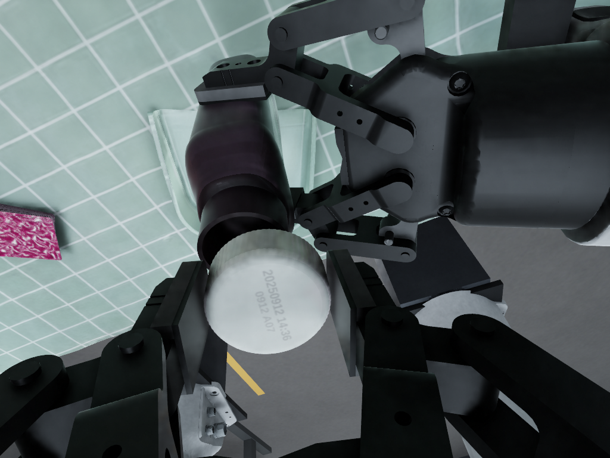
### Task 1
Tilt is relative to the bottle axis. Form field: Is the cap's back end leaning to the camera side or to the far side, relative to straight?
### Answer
The back end leans 13° to the camera side.

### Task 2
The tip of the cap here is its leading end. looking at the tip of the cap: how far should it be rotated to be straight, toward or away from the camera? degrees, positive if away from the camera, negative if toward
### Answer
-13°

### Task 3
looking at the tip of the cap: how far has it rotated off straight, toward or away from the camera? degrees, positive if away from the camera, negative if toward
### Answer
+13°

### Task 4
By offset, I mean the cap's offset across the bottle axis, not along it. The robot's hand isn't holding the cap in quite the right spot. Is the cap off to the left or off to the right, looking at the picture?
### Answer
It's off to the right.

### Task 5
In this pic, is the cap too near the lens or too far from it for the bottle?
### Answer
Too far

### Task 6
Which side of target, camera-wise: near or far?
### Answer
Far.

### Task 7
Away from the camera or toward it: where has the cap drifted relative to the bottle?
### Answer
Away from it
